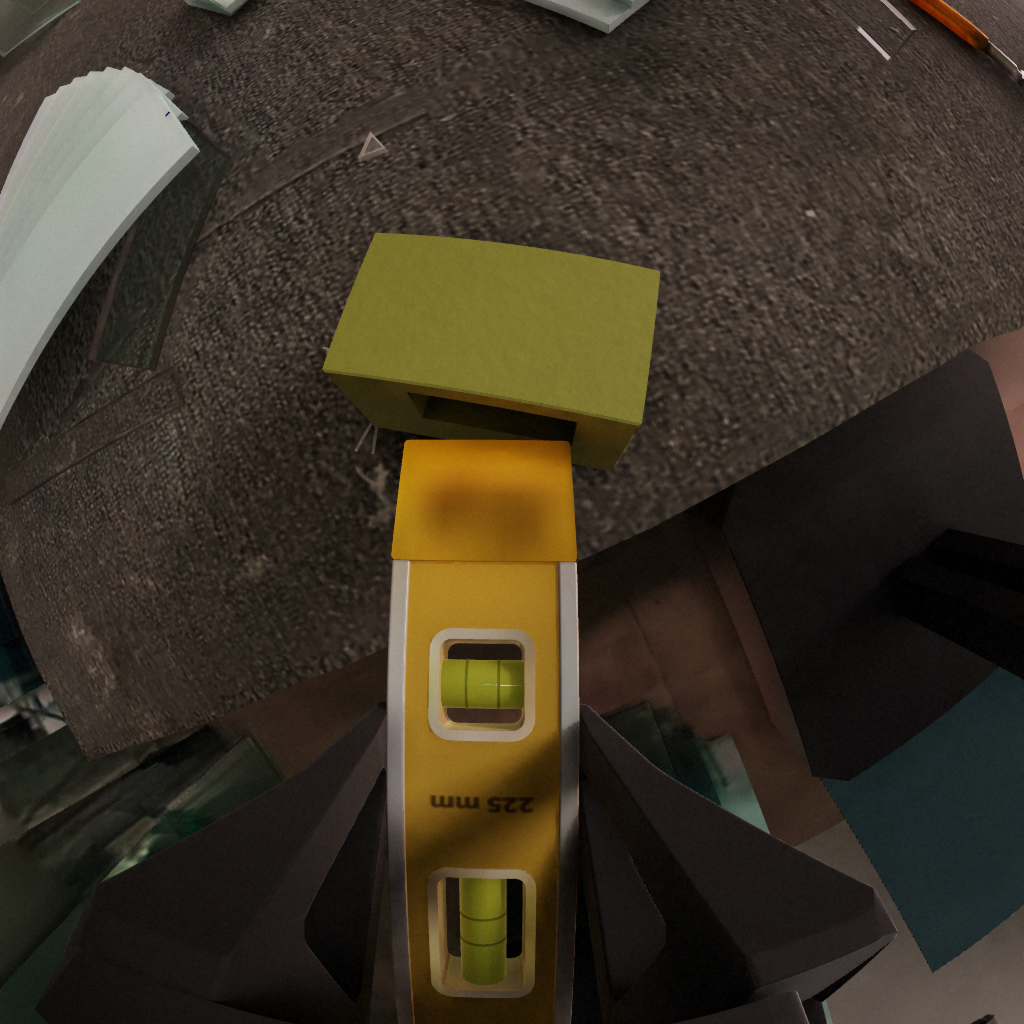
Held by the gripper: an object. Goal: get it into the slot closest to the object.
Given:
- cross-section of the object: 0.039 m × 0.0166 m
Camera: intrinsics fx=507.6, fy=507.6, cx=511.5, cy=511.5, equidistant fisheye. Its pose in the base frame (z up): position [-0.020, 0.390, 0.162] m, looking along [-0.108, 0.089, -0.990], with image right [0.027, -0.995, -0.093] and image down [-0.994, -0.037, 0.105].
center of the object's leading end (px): [487, 446]
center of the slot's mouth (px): [493, 419]
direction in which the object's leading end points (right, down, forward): [0.00, -0.95, 0.31]
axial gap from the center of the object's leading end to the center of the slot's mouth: 7 mm
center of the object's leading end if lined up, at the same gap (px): [486, 446]
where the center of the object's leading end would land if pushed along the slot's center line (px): [493, 419]
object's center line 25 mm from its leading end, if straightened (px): [464, 547]

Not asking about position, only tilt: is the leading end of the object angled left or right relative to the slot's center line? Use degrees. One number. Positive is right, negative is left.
-11

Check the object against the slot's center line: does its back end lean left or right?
right

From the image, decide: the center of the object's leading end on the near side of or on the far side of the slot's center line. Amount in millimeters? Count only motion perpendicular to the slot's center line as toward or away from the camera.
0 mm

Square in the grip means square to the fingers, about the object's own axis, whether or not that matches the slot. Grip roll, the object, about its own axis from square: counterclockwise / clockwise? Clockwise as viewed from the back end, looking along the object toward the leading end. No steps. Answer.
counterclockwise

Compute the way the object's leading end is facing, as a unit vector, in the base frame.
[0.91, 0.06, -0.41]

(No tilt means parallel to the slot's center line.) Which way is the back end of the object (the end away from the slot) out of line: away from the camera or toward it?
Toward it

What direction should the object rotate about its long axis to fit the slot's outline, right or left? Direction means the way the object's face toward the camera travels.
left

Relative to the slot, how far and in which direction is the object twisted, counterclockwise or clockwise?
It's twisted 3° clockwise.

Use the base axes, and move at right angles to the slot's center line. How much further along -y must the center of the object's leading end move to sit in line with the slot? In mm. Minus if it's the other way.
0

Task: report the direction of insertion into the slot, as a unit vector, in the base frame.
[0.95, -0.16, -0.27]
